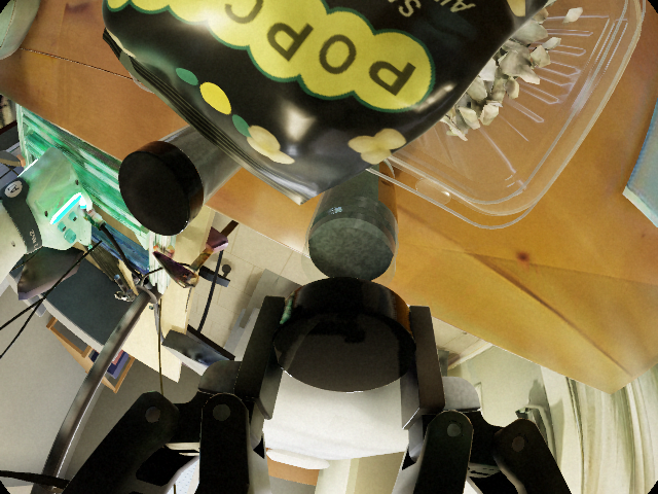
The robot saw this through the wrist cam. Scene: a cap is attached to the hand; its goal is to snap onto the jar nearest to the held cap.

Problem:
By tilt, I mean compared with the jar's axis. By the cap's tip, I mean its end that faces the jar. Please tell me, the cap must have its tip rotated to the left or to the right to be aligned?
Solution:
To the right.
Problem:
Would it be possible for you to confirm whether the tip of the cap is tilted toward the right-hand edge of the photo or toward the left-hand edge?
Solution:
It is tilted toward the left-hand edge.
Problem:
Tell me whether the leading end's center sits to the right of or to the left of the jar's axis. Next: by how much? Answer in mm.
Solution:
right, 2.8 mm
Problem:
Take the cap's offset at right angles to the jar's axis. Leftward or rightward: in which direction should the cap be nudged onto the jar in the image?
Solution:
Leftward
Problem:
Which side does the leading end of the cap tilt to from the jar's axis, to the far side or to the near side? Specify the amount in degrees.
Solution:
far side, 6.4 degrees
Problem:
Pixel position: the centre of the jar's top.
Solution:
(349, 253)
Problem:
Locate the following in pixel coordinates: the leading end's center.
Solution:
(345, 328)
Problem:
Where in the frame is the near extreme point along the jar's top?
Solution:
(355, 218)
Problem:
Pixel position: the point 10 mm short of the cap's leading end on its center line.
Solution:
(343, 352)
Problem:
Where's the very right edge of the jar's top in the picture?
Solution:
(391, 260)
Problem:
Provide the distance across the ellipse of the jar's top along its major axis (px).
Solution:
84 px
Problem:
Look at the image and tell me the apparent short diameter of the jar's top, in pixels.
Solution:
64 px
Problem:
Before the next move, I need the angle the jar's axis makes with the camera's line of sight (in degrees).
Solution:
40.4 degrees
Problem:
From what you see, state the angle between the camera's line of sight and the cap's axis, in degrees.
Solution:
49.4 degrees
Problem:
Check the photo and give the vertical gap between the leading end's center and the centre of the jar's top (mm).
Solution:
38.3 mm
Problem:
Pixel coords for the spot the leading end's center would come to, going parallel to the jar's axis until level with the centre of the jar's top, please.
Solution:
(356, 254)
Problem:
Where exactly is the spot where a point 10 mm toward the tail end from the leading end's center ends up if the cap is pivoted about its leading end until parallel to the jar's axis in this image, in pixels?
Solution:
(341, 353)
